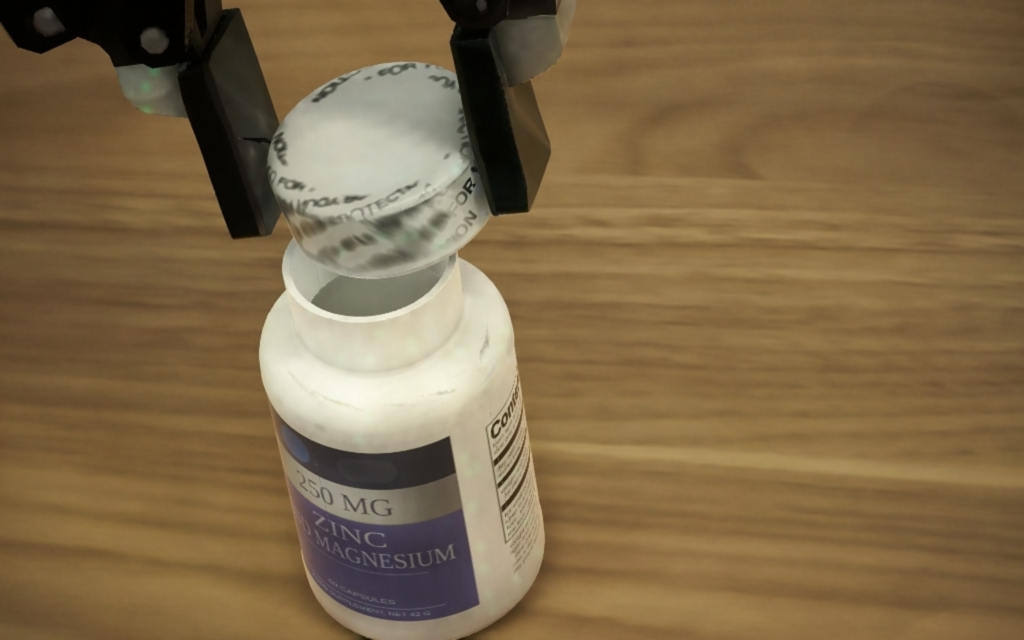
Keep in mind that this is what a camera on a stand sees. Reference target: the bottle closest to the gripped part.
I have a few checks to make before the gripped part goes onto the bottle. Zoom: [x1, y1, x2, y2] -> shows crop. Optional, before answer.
[200, 0, 590, 390]
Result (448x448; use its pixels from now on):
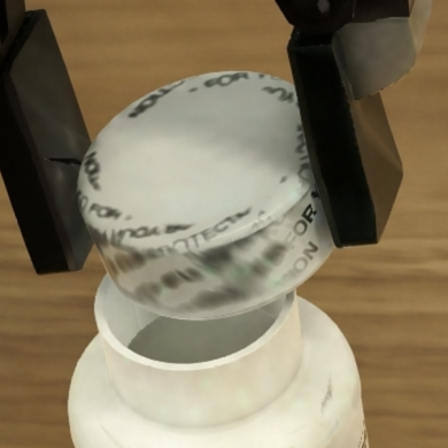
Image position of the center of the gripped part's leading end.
x=228, y=234
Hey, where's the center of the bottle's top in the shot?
x=194, y=297
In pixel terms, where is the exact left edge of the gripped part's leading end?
x=108, y=271
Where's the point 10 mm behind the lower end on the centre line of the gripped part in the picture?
x=210, y=188
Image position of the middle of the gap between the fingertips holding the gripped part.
x=226, y=242
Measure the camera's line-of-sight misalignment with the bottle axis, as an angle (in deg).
46
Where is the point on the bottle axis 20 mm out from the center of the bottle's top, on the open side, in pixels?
x=176, y=203
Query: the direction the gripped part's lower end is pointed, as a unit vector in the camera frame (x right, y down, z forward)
[0.26, 0.69, 0.68]
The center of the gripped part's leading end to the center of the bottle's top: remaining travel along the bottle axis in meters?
0.0040 m
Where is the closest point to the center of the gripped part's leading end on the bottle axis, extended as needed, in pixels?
x=190, y=278
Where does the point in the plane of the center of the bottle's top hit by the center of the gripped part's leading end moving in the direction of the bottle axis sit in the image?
x=232, y=253
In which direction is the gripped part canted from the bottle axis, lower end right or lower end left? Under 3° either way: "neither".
right
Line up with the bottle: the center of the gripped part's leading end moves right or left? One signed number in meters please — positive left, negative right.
+0.0070
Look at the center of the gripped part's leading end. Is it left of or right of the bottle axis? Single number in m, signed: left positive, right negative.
-0.0070
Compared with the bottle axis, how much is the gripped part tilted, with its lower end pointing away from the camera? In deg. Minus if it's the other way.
-3
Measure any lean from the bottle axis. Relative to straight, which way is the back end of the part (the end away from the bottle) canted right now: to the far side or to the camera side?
Far side
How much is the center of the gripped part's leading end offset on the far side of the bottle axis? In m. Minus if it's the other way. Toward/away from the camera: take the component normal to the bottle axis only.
+0.0081
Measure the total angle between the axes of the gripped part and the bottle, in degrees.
9
